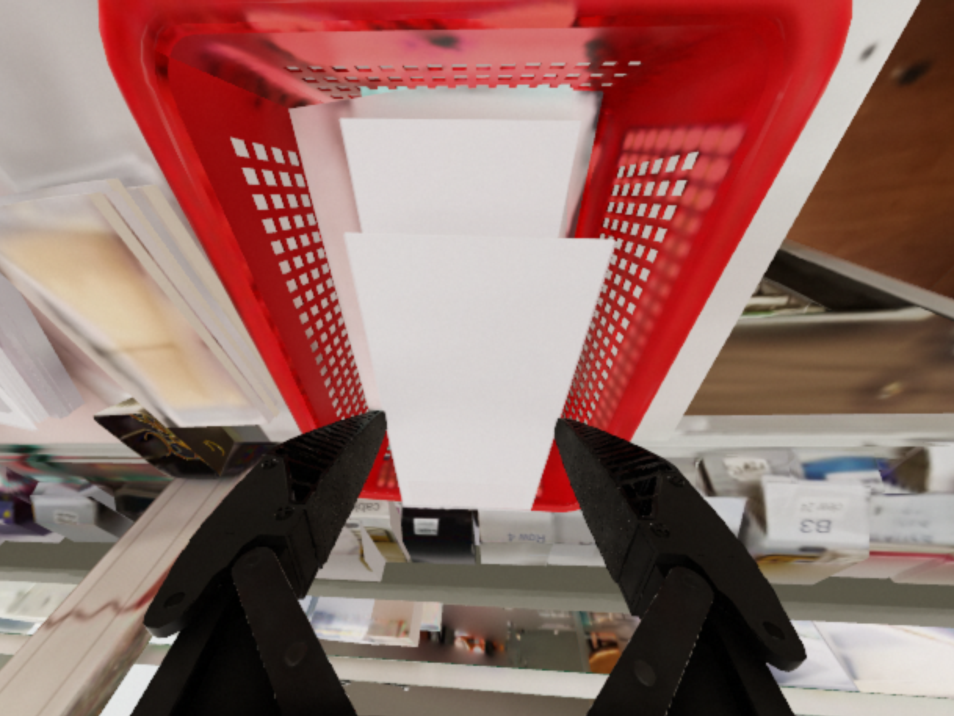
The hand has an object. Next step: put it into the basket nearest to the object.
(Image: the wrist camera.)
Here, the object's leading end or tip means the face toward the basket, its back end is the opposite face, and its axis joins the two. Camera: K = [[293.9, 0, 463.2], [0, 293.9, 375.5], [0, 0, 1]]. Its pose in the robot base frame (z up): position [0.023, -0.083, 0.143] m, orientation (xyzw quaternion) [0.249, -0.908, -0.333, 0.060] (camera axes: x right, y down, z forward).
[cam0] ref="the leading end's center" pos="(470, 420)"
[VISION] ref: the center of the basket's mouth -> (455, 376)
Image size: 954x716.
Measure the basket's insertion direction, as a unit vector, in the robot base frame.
[0.00, 0.00, -1.00]
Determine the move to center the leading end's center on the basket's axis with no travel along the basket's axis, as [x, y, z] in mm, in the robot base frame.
[19.0, -17.8, 0.0]
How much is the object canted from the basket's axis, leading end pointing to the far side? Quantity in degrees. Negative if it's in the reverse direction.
1
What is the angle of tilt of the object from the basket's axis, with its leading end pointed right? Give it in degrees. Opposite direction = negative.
-1
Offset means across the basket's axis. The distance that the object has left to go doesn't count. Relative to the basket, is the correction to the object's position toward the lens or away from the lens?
Toward the lens
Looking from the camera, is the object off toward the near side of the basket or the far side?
Far side
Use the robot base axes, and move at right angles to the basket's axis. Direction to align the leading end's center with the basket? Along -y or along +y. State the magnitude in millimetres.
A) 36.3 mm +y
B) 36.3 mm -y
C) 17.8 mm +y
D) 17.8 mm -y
D
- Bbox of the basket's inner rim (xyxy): [115, 8, 815, 502]
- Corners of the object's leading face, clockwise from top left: (345, 232), (614, 239), (530, 509), (404, 503)
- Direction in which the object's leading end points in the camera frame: [0.03, -0.62, 0.78]
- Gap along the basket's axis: 4.4 mm
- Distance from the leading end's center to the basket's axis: 26.0 mm
